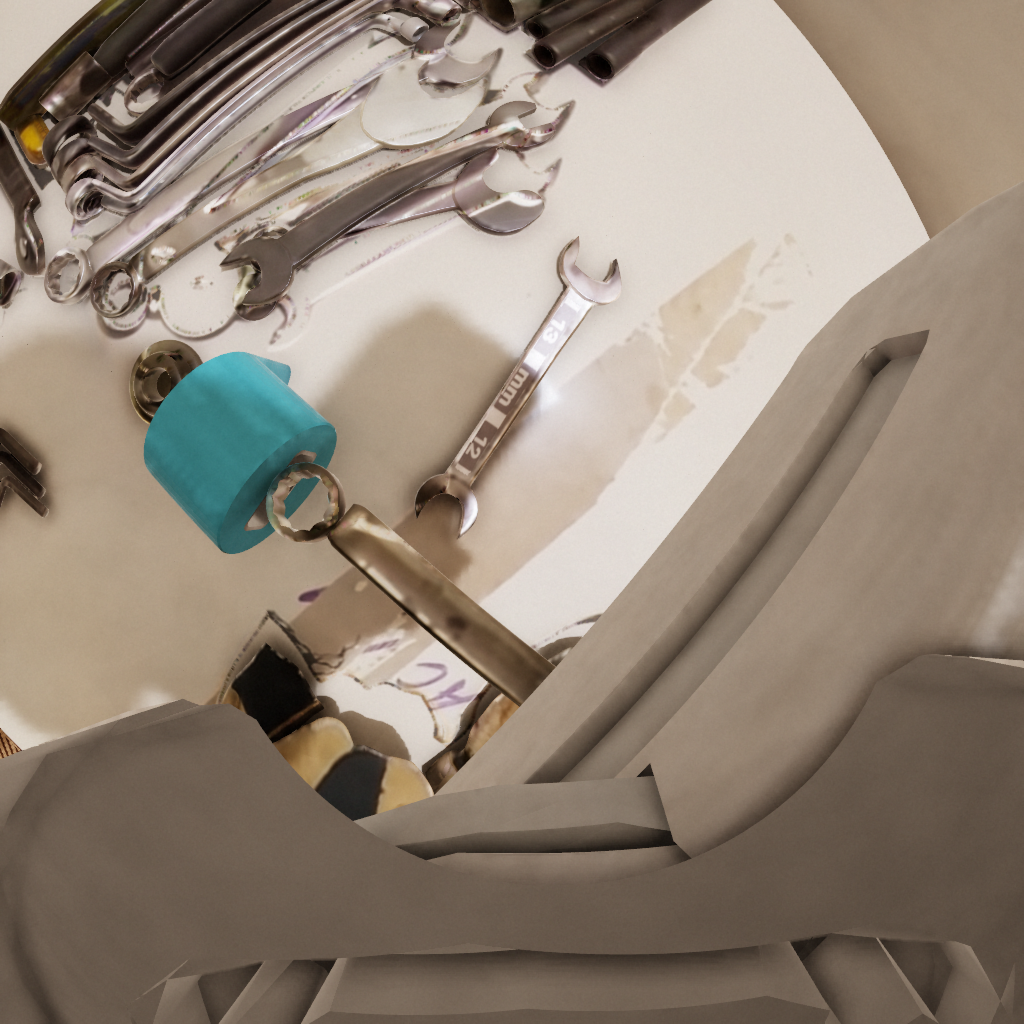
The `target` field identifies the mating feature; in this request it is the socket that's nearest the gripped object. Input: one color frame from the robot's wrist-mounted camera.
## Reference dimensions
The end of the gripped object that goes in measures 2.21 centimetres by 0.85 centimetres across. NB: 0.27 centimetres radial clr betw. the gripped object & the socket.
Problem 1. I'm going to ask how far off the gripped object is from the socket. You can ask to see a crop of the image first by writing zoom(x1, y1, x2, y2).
zoom(160, 360, 480, 680)
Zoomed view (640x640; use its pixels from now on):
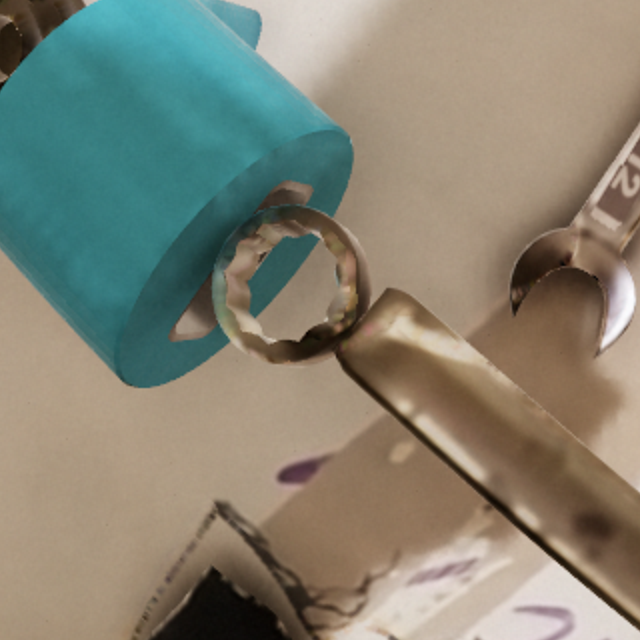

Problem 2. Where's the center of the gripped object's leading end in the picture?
x=237, y=238

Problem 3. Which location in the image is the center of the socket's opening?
x=240, y=262

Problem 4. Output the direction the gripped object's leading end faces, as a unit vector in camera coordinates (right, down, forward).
[-0.78, -0.62, 0.06]

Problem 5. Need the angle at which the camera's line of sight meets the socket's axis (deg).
69.9°

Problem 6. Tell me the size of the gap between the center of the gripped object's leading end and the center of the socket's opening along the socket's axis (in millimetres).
0.4 mm

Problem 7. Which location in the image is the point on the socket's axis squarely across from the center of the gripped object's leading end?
x=242, y=264

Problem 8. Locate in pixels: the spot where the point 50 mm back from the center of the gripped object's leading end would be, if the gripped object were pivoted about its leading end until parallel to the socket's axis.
x=501, y=474

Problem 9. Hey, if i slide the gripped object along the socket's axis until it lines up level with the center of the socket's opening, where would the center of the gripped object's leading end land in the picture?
x=235, y=236

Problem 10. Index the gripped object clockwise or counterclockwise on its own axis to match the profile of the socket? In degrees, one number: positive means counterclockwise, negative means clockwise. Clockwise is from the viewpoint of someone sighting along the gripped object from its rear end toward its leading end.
7.9

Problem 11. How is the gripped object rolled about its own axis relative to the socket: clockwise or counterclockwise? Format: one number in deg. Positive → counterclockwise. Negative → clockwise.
-7.9

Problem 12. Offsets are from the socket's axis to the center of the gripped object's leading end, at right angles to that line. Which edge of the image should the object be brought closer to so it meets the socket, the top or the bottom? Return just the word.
bottom

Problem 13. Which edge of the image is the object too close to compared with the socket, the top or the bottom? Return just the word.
top

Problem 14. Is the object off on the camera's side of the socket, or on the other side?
the camera's side

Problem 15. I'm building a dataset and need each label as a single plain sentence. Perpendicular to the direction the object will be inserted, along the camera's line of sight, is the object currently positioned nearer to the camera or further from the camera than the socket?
It is positioned nearer to the camera.

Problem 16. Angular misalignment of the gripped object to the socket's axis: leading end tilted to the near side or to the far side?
Far side

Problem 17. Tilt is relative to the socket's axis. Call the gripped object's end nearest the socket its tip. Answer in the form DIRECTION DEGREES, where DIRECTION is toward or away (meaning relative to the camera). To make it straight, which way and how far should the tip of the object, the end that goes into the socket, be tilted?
toward 4.6

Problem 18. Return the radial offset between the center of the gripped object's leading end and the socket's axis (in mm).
9.3 mm
